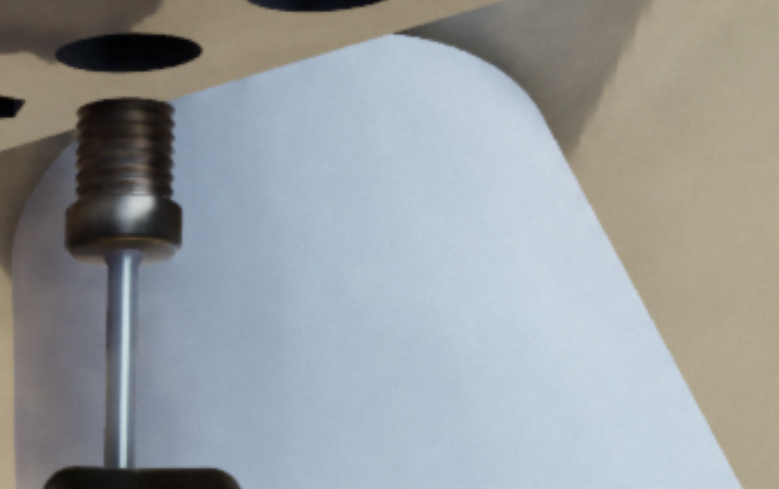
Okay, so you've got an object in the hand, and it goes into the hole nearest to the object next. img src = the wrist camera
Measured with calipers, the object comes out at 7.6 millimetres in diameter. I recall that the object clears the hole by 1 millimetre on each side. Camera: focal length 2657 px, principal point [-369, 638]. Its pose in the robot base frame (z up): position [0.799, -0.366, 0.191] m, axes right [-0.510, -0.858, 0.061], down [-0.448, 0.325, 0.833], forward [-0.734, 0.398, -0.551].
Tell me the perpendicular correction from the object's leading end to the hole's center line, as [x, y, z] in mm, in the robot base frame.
[0.0, -0.2, 0.1]
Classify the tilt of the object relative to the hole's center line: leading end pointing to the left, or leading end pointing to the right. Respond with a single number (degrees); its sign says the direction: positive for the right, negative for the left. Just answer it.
+1
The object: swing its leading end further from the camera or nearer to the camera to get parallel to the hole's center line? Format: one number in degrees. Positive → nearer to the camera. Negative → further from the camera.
+3
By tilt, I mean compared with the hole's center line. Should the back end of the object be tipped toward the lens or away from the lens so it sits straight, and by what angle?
Away from the lens, 3°
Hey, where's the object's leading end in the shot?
[125, 112]
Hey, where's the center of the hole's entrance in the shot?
[128, 53]
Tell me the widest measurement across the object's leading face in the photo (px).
99
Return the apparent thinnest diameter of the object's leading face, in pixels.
30
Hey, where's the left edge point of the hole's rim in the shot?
[54, 56]
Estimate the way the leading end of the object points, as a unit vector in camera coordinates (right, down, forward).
[0.04, -0.99, 0.11]
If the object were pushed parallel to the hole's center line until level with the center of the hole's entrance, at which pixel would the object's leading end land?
[125, 53]
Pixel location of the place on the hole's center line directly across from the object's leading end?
[127, 112]
